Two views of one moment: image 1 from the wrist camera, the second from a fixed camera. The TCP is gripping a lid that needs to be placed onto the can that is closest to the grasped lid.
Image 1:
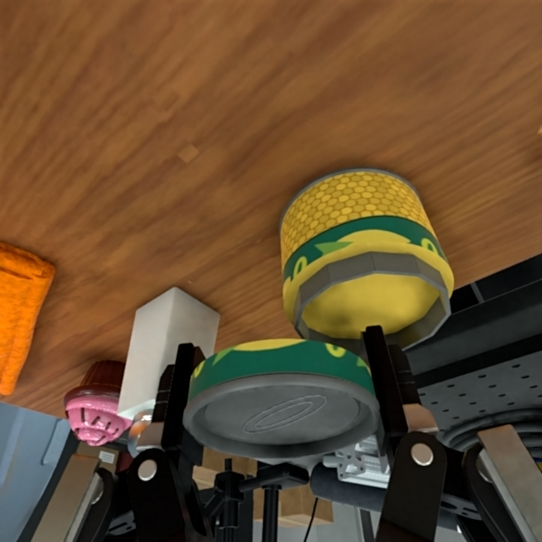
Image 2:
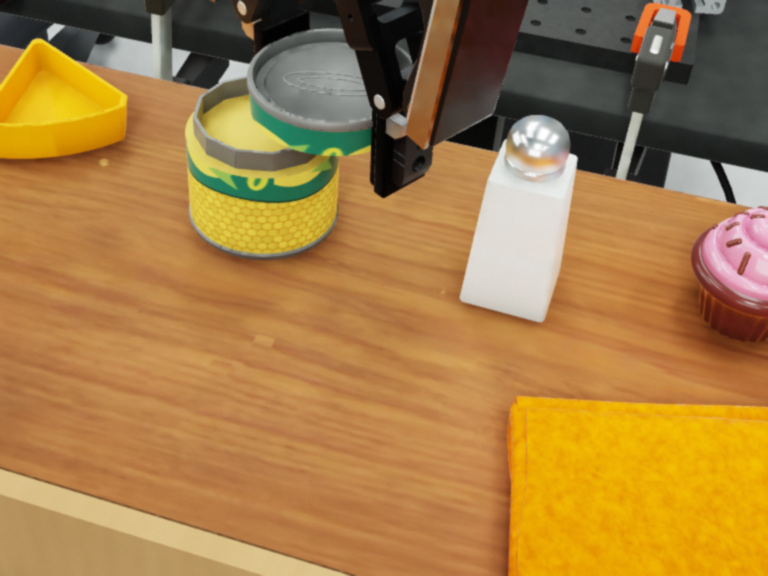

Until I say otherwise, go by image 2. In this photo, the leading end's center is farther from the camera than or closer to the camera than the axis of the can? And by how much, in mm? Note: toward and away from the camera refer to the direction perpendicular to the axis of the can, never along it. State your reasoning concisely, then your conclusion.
Image 2: leading end at [333, 105], can at [263, 112]
Image 1: leading end at [280, 387], can at [370, 321]
Let g be the gap along the axis, d the offset away from image 2's camera, and s the offset to the right in image 2
s ≈ 27.3 mm
In image 2 it looks 2.8 mm out along the axis: 0.82 g + 0.57 d - 0.02 s = 2.8
In image 1 it looks -35.3 mm across the axis (right is positive): 0.65 d - 0.76 s = -35.3
Solving: g = 19.6 mm, d = -22.4 mm
Final answer: 22.4 mm closer
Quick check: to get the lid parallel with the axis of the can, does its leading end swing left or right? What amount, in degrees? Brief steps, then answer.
Leading end at [333, 105]
10 mm back along its center line: [334, 83]
If it were straight, that would be at [334, 82]
The difference has a component of 0.7 px left
At about 2.7 px/mm, that's 0.7 / 2.7 = 0.3 mm
Its tail end leans asin(0.3 / 10) = 2° that way, so its leading end points right
Final answer: 2° left
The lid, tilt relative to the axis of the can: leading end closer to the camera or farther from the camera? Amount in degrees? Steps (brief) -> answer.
If it were straight, the lid would be seen about 56° from end-on
It's seen about 55° from end-on
Its tail end leans 56 - 55 = 1° closer to the camera, so its leading end points farther from the camera
Final answer: 1° farther
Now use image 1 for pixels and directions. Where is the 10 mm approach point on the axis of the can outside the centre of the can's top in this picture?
[376, 345]
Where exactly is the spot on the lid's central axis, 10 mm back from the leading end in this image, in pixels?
[281, 416]
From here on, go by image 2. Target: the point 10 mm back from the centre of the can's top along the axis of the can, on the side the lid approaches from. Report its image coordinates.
[263, 91]
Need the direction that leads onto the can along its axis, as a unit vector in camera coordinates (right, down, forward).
[-0.07, 0.73, 0.68]
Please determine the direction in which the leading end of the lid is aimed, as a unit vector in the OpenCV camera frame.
[-0.04, 0.72, 0.69]
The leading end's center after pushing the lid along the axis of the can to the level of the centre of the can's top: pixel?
[331, 147]
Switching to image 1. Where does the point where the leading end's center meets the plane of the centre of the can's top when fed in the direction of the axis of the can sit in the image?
[279, 339]
